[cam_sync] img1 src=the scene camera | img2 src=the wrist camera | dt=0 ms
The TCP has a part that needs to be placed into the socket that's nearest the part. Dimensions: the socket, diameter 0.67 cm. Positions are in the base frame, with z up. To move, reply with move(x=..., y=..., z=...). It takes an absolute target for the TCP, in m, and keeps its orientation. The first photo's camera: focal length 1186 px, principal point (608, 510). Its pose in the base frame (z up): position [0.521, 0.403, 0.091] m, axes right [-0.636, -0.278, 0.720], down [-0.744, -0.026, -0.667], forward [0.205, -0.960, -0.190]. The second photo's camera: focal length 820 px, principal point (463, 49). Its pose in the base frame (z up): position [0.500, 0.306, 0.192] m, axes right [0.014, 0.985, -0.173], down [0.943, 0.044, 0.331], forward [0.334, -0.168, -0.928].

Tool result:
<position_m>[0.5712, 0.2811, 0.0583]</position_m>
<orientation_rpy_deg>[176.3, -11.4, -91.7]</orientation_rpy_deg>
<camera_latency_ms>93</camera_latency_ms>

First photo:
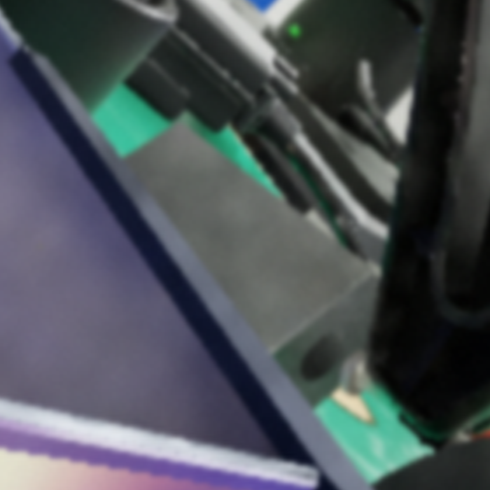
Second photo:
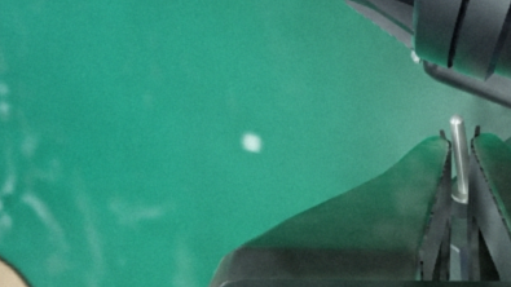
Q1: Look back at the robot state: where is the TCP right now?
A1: [0.5712, 0.2811, 0.0583]
